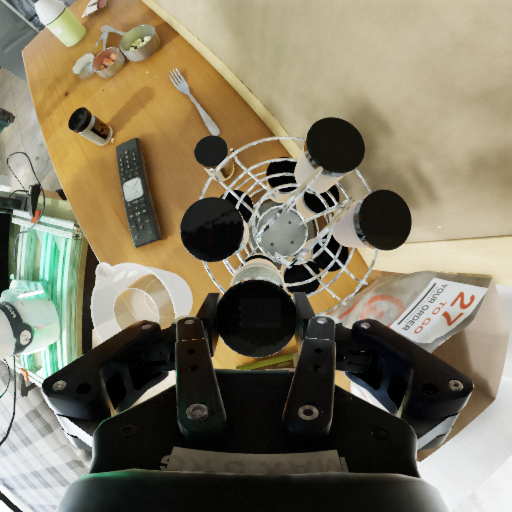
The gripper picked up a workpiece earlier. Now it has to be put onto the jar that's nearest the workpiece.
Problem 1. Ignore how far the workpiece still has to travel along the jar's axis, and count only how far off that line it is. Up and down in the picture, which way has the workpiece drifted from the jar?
Down

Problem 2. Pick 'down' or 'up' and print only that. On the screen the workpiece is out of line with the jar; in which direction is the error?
down
